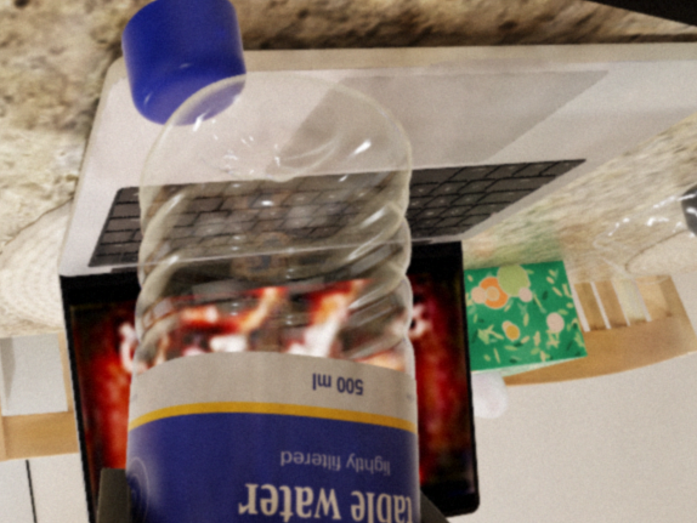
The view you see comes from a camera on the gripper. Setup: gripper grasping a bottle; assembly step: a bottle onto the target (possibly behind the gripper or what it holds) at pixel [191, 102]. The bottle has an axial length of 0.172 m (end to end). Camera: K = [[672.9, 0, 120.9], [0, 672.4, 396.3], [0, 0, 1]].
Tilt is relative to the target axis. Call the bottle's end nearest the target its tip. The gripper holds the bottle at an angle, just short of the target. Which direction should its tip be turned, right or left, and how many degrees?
Left, 11 degrees

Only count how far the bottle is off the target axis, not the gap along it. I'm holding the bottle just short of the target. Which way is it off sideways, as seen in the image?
Right.

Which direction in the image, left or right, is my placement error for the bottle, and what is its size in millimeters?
Right, 17 mm

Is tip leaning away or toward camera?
away

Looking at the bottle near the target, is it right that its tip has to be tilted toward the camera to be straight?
Yes

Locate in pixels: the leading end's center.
[267, 136]

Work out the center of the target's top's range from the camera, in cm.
19.4 cm

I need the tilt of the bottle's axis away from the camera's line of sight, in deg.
58 deg

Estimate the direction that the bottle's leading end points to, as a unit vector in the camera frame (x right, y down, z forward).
[0.06, -0.98, 0.20]

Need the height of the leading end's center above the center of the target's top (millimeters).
14 mm

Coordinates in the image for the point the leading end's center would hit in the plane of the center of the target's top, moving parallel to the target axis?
[257, 85]
